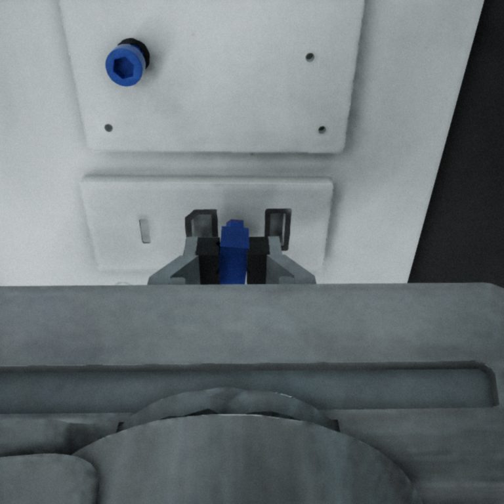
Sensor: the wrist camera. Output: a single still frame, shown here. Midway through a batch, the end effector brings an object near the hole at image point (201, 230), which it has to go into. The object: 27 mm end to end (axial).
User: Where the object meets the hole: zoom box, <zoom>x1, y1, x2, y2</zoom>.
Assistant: <zoom>170, 190, 300, 320</zoom>
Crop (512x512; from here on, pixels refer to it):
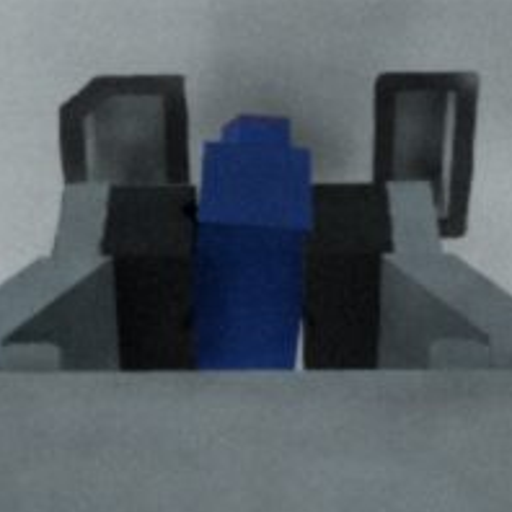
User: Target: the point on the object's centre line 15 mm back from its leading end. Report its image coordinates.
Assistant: (249, 245)
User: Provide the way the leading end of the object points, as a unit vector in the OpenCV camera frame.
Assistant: [-0.02, -0.56, 0.83]
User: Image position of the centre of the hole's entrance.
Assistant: (125, 159)
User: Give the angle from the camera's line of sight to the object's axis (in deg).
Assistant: 32
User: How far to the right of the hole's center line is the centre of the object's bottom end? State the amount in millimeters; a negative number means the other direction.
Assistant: 15
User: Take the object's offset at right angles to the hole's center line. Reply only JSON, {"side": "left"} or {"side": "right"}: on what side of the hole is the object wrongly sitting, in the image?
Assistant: {"side": "right"}
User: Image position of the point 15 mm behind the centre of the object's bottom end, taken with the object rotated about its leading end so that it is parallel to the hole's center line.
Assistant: (249, 247)
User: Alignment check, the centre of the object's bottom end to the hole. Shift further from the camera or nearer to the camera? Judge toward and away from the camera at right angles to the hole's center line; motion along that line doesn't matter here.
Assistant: Further
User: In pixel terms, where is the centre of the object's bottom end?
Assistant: (250, 175)
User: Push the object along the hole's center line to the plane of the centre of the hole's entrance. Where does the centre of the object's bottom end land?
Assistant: (251, 147)
